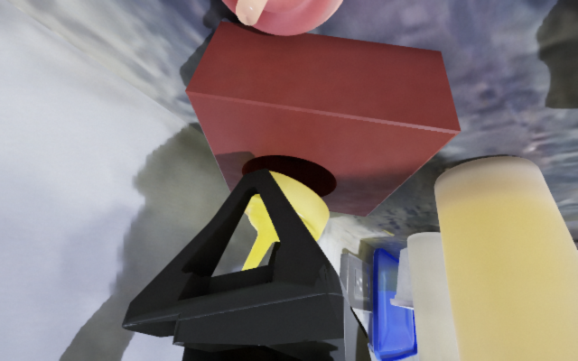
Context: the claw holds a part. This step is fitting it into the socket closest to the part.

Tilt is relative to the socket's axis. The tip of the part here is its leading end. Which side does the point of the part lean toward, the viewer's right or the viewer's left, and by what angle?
The viewer's right, 18°
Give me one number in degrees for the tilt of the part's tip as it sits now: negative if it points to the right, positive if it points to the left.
-18°
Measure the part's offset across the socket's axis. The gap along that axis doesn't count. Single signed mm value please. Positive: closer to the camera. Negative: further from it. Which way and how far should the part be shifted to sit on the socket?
6.9
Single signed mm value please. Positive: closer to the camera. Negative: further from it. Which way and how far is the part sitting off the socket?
-6.9
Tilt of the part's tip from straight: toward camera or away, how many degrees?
Away, 3°
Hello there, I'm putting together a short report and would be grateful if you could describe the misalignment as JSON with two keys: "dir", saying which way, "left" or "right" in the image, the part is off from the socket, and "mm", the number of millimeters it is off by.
{"dir": "right", "mm": 1.2}
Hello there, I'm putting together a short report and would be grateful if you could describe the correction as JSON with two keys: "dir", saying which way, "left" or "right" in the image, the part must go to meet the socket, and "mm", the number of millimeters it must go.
{"dir": "left", "mm": 1.2}
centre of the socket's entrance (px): x=288, y=180
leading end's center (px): x=287, y=198
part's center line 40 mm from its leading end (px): x=255, y=256
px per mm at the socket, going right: 1.6
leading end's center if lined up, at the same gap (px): x=286, y=193
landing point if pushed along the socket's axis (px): x=289, y=185
